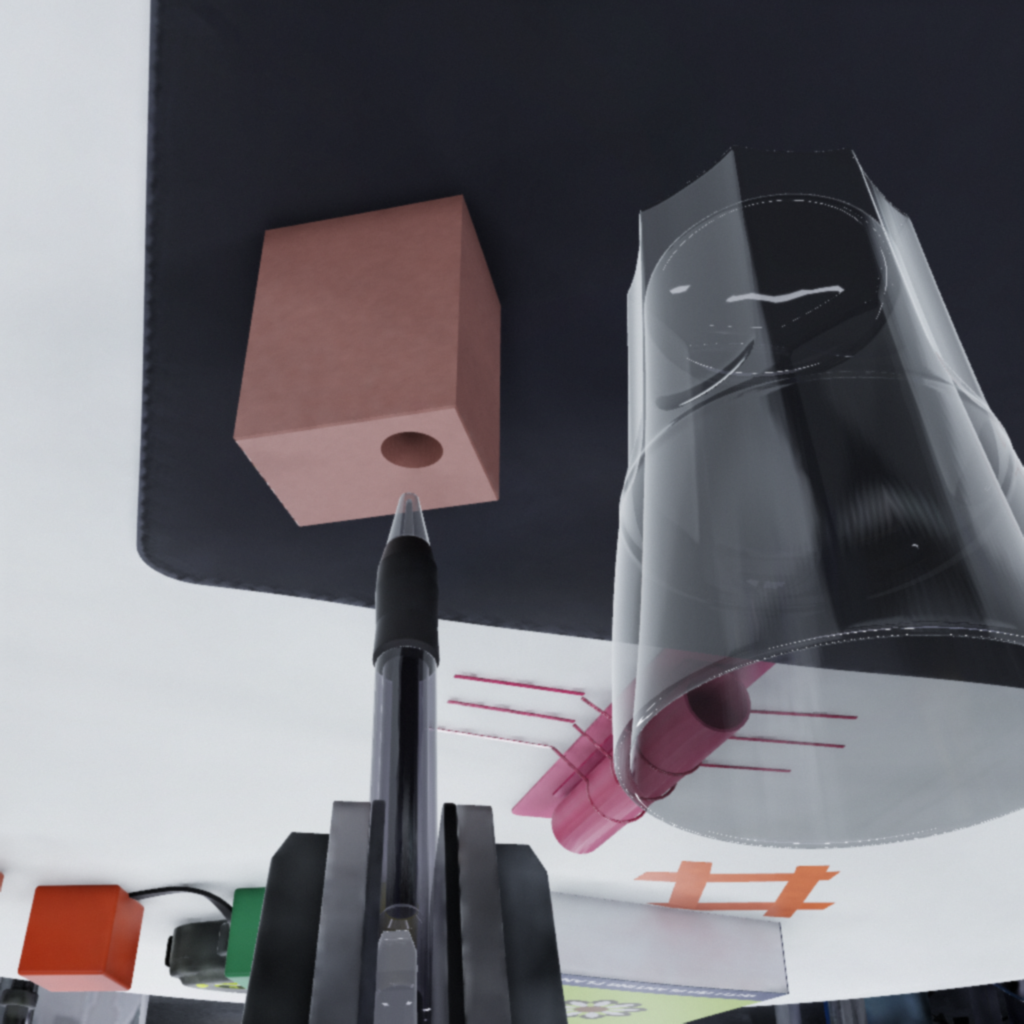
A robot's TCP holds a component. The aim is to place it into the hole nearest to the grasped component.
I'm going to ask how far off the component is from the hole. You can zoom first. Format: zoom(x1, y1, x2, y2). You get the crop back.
zoom(190, 400, 570, 780)
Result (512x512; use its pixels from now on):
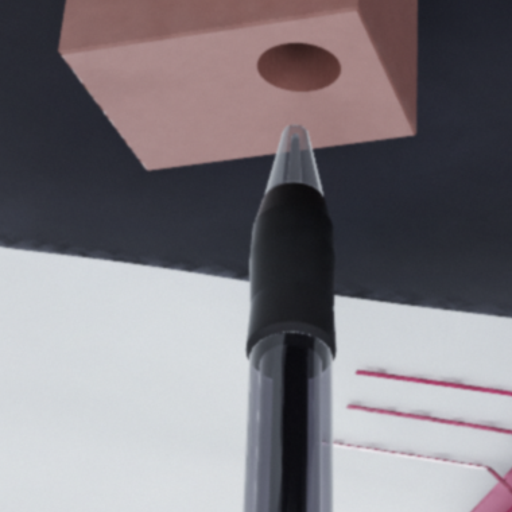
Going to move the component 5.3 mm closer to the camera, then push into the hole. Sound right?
Not yet. That move goes the wrong way. Tilt the component's back end 15° farther from the camera, pivoting on its leading end. Shift the component 5.3 mm farther from the camera. Then slide it straight in.
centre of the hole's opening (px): (299, 67)
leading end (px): (295, 132)
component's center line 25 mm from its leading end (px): (292, 268)
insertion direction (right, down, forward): [0.00, -0.84, 0.54]
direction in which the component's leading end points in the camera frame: [-0.05, -0.68, 0.73]
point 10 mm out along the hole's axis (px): (295, 126)
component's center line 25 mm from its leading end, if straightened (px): (286, 297)
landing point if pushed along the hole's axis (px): (300, 45)
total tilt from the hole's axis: 15°
